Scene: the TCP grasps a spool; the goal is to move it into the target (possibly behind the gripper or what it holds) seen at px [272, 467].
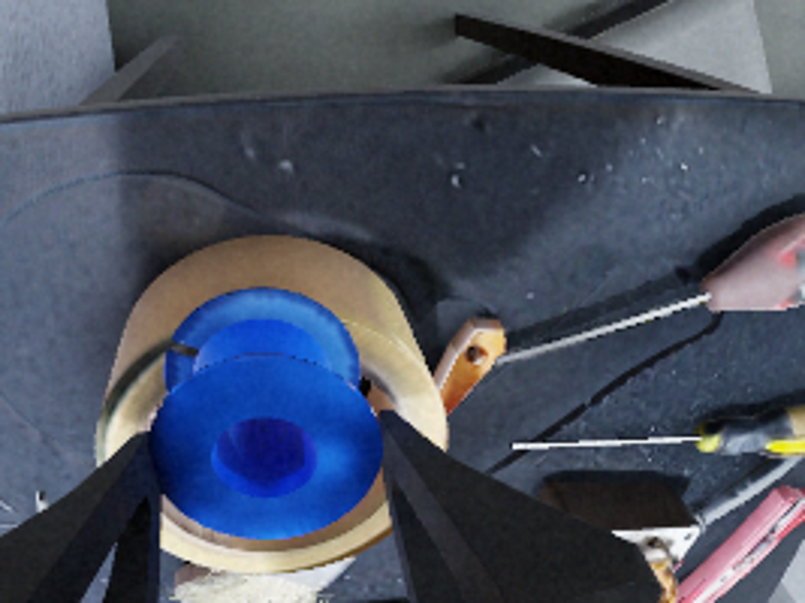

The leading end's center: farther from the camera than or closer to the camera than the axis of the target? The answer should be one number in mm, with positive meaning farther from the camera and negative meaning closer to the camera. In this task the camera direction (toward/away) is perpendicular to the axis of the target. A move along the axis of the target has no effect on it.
-35.7
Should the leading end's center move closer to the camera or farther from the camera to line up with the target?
farther
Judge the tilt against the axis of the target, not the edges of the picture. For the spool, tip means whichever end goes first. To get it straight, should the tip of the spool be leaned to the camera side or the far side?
Lean it 3° to the camera side.
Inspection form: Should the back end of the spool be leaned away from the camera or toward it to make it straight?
The back end should be leaned 3° away from the camera.
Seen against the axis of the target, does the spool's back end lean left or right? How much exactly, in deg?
1° left
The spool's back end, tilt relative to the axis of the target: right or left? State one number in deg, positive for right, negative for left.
-1
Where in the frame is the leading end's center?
(262, 375)
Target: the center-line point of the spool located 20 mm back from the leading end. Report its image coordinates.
(263, 421)
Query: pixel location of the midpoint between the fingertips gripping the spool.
(266, 443)
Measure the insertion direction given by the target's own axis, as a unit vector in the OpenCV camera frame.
[-0.09, -0.37, 0.92]
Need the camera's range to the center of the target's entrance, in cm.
19.6 cm
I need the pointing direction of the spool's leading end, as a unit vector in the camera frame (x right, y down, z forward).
[-0.08, -0.33, 0.94]
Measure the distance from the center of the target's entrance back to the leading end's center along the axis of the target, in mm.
3.6
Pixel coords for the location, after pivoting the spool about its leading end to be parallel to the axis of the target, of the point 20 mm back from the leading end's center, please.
(265, 424)
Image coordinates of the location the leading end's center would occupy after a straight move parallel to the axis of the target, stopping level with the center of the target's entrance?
(261, 367)
